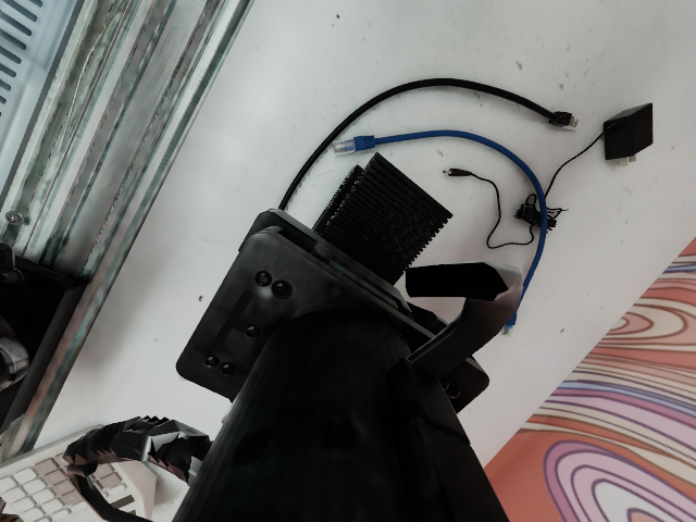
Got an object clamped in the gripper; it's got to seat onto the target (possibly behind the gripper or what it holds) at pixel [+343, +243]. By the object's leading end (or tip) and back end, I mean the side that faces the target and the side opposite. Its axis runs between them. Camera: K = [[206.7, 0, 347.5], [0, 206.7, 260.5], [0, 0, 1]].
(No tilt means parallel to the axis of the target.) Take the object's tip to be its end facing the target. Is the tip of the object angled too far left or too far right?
Too far right

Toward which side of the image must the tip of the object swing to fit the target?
Left

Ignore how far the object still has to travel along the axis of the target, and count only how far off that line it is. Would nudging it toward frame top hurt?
No
